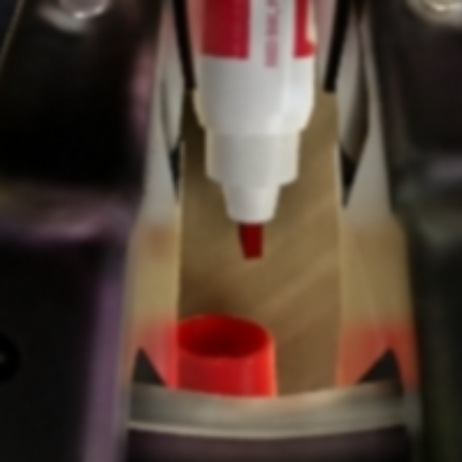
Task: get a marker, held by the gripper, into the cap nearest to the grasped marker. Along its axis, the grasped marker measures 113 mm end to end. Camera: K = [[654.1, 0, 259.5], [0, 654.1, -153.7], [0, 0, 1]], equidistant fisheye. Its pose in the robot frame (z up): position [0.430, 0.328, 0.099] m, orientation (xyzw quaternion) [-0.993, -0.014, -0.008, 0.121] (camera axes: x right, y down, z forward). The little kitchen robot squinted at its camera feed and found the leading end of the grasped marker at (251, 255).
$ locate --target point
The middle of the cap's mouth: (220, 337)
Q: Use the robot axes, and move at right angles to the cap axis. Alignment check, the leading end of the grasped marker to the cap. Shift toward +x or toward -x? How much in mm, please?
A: -x, 4.3 mm

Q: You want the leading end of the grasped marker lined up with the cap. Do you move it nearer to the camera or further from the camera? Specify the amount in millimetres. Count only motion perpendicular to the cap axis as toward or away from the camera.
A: nearer, 1.6 mm

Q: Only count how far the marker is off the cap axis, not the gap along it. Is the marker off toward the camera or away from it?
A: away

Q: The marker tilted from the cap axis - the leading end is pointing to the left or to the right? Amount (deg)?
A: right, 0.2°

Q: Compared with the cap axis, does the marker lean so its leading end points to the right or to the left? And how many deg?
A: right, 0.2°

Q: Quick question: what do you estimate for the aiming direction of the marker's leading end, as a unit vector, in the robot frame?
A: [0.00, -1.00, -0.04]

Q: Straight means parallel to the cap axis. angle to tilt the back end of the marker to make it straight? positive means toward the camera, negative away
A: -2.5°

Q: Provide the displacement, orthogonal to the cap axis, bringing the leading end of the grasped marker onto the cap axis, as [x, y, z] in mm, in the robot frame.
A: [-4.3, 0.0, 1.6]

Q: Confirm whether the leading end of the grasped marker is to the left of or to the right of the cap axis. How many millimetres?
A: right, 4.3 mm

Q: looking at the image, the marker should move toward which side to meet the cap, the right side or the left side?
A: the left side

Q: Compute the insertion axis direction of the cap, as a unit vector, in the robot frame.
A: [0.00, -1.00, 0.00]

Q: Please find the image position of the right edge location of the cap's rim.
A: (267, 337)

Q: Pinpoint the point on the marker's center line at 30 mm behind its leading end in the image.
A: (255, 60)

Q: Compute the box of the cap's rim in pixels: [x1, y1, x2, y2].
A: [173, 317, 267, 359]

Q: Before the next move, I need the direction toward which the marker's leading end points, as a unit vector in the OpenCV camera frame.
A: [-0.02, 0.98, -0.20]

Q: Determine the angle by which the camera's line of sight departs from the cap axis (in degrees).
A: 60.9°

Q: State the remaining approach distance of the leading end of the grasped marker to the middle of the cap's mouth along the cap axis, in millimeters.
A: 13.6 mm

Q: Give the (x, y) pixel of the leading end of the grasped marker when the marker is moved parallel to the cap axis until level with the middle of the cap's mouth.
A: (249, 333)

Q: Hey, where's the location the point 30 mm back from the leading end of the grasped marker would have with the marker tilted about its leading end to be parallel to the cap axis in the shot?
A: (256, 59)
